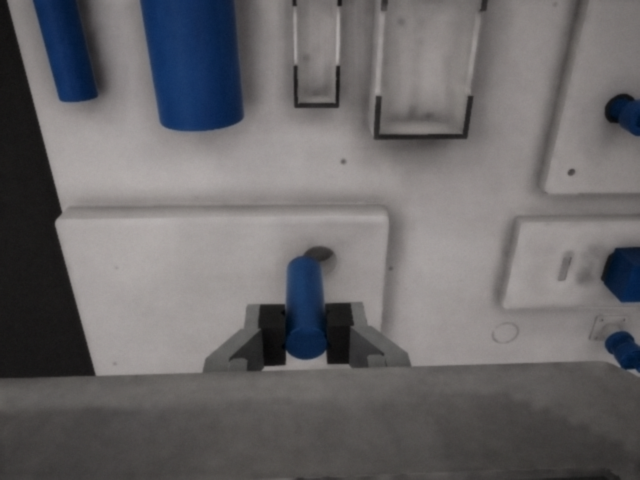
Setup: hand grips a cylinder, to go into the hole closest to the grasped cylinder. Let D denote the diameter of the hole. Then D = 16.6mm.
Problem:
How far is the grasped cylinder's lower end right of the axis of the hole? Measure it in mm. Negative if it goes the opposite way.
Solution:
-7.1
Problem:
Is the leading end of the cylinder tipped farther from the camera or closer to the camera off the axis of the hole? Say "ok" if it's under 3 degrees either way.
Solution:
ok
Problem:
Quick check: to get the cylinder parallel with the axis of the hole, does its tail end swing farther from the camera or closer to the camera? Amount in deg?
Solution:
1 degree closer
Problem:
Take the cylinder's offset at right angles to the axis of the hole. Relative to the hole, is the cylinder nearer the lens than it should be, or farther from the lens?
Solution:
Nearer
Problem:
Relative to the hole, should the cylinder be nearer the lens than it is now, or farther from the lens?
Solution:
Farther
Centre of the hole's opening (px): (319, 261)
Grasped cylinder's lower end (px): (304, 270)
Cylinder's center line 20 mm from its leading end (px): (305, 296)
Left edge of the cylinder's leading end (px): (286, 271)
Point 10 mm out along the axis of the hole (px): (320, 273)
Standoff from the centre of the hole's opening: 12.8 mm
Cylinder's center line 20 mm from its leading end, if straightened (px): (304, 296)
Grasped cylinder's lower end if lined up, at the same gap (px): (320, 276)
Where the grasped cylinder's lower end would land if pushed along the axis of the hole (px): (303, 255)
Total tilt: 1 degree
